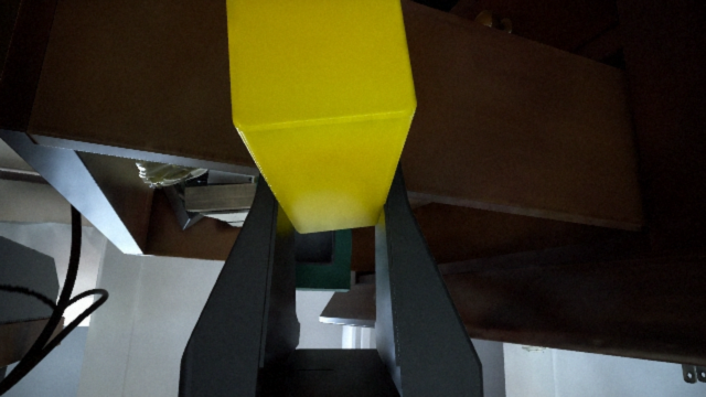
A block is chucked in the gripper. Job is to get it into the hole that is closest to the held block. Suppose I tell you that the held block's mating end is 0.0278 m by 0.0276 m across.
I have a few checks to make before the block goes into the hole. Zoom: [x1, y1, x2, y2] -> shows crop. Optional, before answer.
[140, 0, 520, 380]
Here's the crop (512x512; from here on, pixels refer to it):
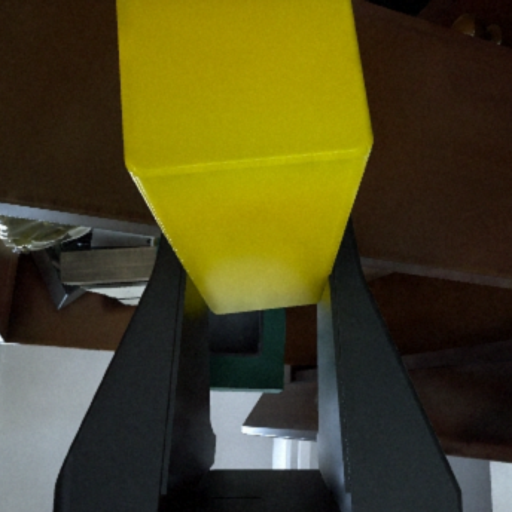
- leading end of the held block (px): (261, 255)
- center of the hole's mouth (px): (223, 314)
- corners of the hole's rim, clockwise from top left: (187, 276), (261, 279), (259, 354), (182, 351)
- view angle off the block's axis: 16 degrees
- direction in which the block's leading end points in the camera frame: [-0.02, 0.25, 0.97]
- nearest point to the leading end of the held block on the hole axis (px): (212, 256)
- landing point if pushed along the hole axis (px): (253, 313)
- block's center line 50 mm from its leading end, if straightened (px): (271, 175)

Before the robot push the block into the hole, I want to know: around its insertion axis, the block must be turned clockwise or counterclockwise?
Clockwise

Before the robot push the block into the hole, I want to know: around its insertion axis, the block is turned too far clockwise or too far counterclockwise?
Too far counterclockwise

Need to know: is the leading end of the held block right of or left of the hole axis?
right

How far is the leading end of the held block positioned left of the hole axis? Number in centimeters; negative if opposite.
-1.2

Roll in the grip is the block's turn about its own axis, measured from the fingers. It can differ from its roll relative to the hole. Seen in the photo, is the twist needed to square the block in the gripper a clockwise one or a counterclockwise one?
It's a clockwise twist.

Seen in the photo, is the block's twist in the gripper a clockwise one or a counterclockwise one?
It's a counterclockwise twist.

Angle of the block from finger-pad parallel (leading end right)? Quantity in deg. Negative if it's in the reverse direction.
0

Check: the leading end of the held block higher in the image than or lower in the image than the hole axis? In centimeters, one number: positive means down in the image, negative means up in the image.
-0.1
